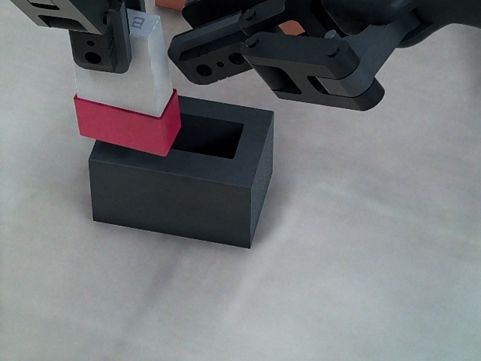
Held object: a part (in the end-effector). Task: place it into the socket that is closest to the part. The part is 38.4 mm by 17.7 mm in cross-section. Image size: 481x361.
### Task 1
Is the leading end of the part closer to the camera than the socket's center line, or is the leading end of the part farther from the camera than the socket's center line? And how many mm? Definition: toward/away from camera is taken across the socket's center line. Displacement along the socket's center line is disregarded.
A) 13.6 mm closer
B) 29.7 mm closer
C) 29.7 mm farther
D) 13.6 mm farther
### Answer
A
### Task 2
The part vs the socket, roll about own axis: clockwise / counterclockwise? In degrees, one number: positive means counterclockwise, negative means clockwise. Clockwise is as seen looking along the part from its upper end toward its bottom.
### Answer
-7
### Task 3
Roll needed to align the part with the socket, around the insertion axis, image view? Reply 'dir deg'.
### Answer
ccw 7
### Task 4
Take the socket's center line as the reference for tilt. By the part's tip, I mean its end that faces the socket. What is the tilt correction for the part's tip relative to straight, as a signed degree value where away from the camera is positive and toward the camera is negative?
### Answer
-2°
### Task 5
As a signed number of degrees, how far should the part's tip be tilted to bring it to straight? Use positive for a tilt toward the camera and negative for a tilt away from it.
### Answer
+2°
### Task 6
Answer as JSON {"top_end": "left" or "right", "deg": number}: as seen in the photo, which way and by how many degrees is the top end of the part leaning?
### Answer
{"top_end": "left", "deg": 3}
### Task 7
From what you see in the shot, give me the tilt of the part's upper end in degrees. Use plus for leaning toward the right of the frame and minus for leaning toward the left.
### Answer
-3°
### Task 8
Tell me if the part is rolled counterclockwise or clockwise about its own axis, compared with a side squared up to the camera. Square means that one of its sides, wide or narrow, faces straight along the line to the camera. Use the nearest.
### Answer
clockwise
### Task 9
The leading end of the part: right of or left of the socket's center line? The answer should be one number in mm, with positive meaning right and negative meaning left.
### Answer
-25.0
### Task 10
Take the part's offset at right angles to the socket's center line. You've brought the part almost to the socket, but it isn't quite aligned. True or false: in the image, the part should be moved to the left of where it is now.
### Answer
False
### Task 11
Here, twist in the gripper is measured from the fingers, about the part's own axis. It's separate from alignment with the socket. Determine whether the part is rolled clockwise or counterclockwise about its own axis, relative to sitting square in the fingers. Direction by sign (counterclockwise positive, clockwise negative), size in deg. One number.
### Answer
-7
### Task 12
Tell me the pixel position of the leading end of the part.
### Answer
(130, 130)
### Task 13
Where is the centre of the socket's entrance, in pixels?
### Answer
(190, 133)
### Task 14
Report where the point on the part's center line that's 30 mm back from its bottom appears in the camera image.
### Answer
(123, 80)
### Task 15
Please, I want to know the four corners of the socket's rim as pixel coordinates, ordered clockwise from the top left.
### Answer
(149, 107), (244, 123), (233, 159), (136, 142)
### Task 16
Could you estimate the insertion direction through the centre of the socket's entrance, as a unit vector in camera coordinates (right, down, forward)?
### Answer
[-0.01, 0.67, 0.74]
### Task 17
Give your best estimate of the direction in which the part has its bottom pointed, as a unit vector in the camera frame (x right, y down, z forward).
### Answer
[0.05, 0.64, 0.77]
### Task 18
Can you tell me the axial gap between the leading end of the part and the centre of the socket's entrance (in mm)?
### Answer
17.2 mm
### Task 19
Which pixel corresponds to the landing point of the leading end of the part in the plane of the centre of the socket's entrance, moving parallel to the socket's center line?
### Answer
(131, 159)
